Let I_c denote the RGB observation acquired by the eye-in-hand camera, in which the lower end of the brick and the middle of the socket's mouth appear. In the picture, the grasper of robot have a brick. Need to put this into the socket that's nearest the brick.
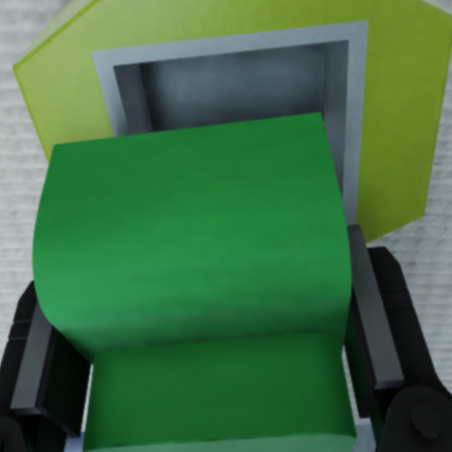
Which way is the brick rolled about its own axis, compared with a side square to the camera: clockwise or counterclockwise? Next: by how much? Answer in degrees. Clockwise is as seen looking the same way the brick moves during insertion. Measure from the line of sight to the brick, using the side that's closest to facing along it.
8° counterclockwise
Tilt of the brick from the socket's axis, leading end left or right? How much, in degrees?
1° left
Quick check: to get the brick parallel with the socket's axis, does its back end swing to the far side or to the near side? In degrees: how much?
15° to the near side
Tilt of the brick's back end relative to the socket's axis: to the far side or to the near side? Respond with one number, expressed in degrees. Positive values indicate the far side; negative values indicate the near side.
15
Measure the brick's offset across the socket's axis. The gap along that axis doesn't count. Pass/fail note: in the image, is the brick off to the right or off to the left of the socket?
Off to the left
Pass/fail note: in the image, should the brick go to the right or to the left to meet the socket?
To the right
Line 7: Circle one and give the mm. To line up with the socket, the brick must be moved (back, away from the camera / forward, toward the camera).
Forward, toward the camera, 3.0 mm
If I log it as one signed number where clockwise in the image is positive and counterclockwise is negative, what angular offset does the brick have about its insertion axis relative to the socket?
-2°
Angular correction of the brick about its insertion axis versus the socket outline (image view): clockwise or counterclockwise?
clockwise
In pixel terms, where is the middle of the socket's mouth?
(239, 150)
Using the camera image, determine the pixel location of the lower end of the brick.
(205, 206)
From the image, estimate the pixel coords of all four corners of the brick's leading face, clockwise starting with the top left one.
(53, 144), (321, 111), (317, 251), (127, 269)
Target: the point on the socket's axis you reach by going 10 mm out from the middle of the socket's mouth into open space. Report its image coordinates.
(240, 169)
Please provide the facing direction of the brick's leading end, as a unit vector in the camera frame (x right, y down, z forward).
[-0.03, -0.76, 0.65]
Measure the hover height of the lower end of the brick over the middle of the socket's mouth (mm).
22.6
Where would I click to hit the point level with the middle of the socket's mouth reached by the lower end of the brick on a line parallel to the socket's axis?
(206, 159)
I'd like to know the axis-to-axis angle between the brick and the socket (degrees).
15
